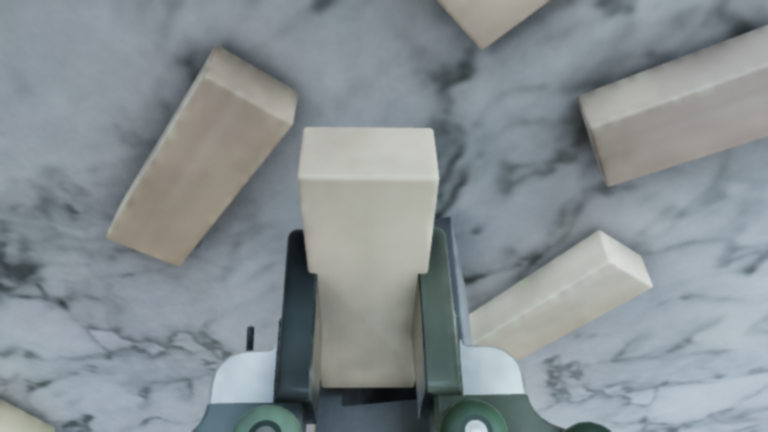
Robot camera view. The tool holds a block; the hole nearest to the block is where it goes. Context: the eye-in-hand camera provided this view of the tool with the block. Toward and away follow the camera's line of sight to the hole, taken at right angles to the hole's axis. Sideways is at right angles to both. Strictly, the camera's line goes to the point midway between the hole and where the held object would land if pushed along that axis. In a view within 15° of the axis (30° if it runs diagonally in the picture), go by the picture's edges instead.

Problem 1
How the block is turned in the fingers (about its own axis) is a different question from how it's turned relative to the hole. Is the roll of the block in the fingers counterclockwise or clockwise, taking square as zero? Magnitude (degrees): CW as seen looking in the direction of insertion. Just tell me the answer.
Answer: clockwise, 1°
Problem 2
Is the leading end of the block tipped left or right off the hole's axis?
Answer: left
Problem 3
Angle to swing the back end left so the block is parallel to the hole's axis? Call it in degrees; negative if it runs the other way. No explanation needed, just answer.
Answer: +13
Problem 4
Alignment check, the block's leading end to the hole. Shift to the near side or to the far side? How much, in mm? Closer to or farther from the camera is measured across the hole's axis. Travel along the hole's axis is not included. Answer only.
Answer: near side, 1.8 mm
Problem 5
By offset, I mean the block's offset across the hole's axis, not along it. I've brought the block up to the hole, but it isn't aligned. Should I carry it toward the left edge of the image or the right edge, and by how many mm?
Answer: The right edge, 3.2 mm
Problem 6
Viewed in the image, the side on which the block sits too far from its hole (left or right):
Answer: Left
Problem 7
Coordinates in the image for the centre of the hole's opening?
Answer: (386, 375)
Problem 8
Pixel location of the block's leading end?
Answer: (367, 364)
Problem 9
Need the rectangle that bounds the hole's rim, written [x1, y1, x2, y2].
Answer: [341, 346, 433, 406]
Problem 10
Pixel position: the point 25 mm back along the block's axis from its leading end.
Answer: (368, 311)
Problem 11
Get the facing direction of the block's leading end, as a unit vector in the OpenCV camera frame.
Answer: [-0.02, 0.70, 0.72]
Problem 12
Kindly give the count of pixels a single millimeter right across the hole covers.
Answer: 3.6
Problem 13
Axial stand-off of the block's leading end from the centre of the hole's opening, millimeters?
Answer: 6.9 mm
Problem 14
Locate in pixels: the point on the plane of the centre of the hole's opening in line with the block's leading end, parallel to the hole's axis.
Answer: (373, 376)
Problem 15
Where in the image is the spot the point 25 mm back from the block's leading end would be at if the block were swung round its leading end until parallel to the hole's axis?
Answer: (343, 315)
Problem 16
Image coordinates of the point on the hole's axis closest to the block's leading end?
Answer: (381, 364)
